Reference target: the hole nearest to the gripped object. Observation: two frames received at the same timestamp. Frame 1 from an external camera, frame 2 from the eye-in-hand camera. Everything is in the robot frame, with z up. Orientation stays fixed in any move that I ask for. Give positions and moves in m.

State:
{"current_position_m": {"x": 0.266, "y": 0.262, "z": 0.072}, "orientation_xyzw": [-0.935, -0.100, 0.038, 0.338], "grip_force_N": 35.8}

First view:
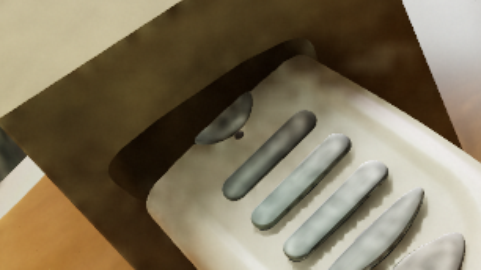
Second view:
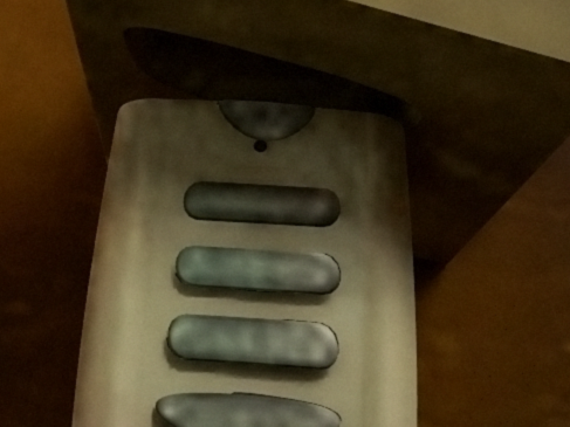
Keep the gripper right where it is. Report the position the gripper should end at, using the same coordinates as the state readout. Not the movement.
{"x": 0.266, "y": 0.262, "z": 0.072}
